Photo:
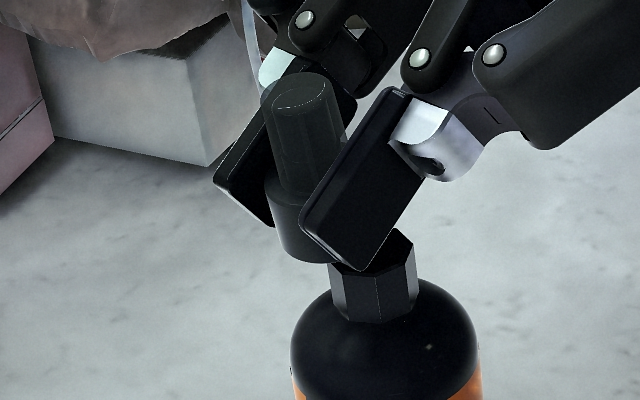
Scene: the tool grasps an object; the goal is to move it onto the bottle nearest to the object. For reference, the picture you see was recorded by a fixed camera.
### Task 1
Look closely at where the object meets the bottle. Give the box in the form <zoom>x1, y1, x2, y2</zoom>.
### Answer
<zoom>160, 40, 450, 330</zoom>
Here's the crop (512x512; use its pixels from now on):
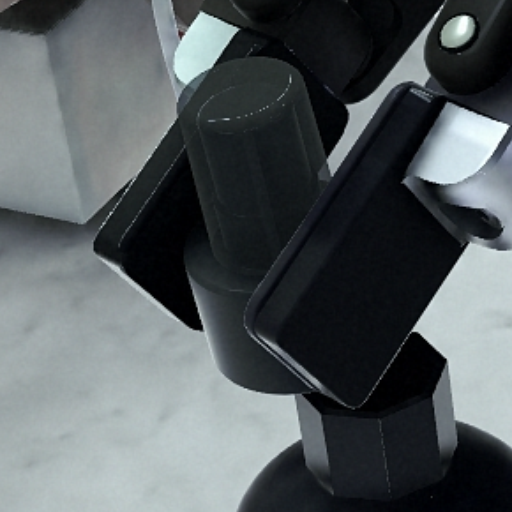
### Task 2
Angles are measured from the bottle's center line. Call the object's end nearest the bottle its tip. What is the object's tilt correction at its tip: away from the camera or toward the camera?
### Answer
The tip needs 2° toward the camera.
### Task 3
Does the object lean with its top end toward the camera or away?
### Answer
toward
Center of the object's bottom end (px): (305, 335)
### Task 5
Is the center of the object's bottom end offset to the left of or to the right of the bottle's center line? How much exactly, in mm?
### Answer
7.9 mm left
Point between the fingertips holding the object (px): (217, 330)
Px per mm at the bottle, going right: 7.5
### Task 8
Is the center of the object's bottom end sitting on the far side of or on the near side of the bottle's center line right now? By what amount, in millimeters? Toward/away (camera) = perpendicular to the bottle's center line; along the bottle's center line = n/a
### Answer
5.8 mm to the far side
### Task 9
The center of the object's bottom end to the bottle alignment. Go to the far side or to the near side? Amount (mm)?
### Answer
5.8 mm to the near side
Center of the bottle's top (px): (369, 371)
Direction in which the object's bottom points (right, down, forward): [0.21, 0.78, 0.58]
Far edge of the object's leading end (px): (297, 279)
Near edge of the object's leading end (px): (313, 394)
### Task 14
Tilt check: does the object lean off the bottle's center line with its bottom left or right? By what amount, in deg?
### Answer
5° right
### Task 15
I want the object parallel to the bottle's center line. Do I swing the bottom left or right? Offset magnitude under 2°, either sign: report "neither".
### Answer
Left
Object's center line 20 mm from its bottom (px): (273, 217)
